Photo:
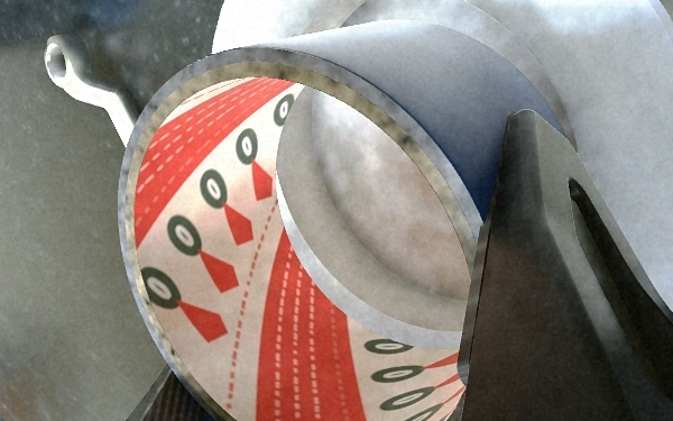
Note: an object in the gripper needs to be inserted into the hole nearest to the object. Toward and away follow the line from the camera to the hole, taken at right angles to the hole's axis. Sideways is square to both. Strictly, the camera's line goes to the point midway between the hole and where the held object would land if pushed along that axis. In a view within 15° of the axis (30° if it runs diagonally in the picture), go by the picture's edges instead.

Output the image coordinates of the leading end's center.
[403, 205]
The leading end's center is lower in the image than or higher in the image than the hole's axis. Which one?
lower
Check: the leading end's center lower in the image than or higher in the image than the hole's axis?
lower
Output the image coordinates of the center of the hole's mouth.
[405, 171]
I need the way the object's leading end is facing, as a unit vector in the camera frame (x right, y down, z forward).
[0.52, -0.32, 0.79]
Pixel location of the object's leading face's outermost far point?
[290, 271]
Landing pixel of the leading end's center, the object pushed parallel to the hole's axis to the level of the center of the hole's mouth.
[415, 197]
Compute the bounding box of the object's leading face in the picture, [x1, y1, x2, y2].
[260, 20, 586, 365]
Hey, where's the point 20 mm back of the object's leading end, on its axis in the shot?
[360, 233]
